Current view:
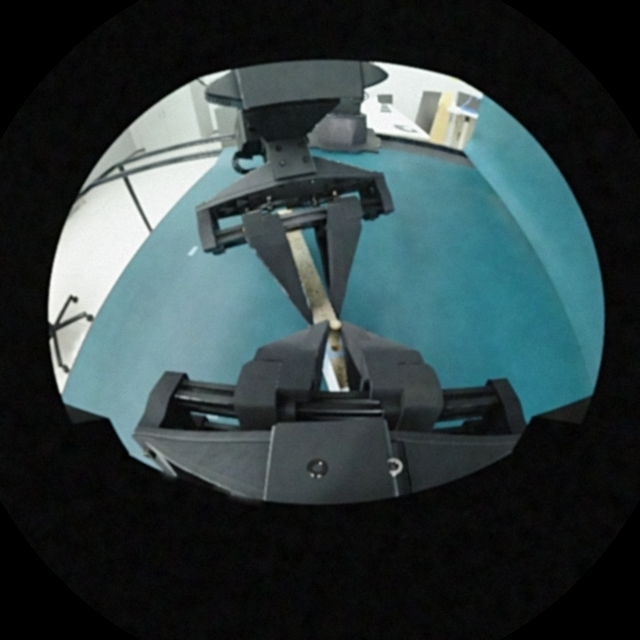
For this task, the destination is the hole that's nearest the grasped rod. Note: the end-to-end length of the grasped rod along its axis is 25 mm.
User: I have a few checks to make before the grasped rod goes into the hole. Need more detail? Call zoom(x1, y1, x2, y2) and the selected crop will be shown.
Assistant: zoom(280, 290, 380, 390)
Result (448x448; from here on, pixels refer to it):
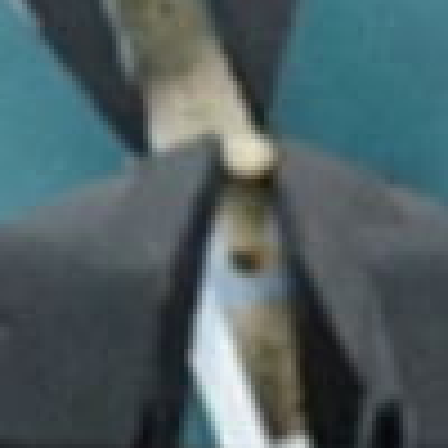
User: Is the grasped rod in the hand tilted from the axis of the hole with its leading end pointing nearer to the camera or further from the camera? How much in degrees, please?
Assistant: 0.8° further
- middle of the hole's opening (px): [250, 255]
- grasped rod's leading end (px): [242, 234]
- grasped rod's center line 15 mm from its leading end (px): [246, 189]
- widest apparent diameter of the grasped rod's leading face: 49 px
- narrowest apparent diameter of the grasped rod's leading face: 43 px
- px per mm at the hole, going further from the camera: 5.4
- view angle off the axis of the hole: 26.9°
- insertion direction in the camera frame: [0.01, 0.54, 0.84]
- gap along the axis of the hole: 5.7 mm
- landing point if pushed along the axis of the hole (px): [240, 250]
